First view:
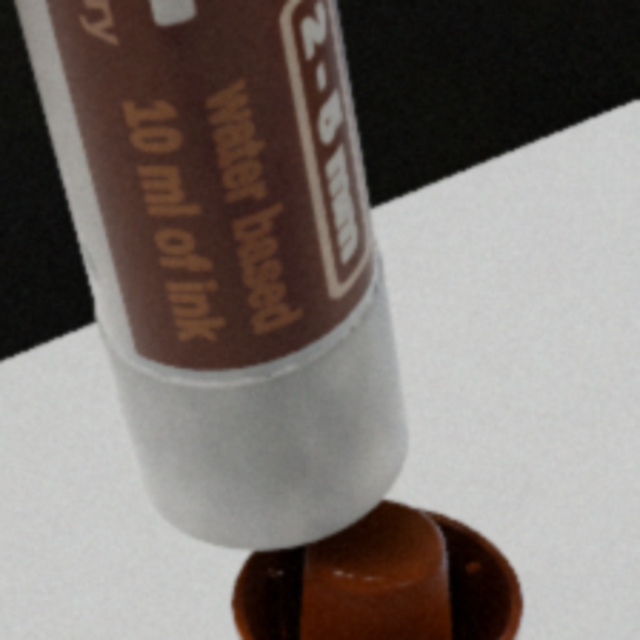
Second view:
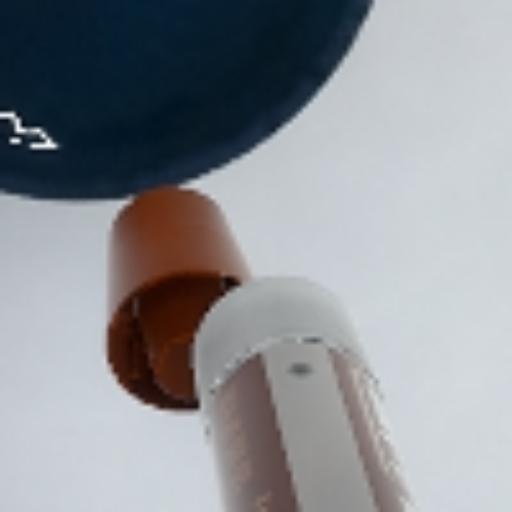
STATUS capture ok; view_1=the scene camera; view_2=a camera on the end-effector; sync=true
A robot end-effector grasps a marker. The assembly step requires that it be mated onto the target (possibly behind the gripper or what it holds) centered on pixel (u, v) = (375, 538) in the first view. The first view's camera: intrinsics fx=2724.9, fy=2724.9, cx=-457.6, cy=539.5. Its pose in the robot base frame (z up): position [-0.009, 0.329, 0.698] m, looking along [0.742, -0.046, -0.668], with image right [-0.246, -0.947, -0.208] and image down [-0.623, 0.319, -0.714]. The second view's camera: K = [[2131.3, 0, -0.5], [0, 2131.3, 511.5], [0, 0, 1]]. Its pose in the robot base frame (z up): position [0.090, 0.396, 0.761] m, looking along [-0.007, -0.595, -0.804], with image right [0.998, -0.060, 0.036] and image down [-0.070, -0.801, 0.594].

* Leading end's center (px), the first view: [271, 450]
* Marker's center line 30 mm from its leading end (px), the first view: [200, 116]
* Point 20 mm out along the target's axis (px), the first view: [373, 303]
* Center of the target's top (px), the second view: [195, 370]
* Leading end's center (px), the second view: [276, 352]
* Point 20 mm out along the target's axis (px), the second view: [217, 477]
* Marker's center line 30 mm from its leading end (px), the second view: [310, 484]
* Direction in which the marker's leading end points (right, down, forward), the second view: [0.01, -0.48, 0.88]
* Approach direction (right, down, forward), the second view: [-0.04, -0.59, 0.80]
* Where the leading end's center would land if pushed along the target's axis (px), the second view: [273, 340]
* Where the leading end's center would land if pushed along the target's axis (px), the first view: [272, 476]
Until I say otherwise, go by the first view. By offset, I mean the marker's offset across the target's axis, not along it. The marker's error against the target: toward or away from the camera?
Away
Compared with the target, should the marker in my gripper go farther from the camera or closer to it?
It should go closer to the camera.
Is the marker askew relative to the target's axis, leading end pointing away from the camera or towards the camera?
Away
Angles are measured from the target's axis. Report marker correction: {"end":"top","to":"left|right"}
{"end":"top","to":"right"}
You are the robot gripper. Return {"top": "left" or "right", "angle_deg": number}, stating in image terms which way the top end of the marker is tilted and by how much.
{"top": "left", "angle_deg": 6}
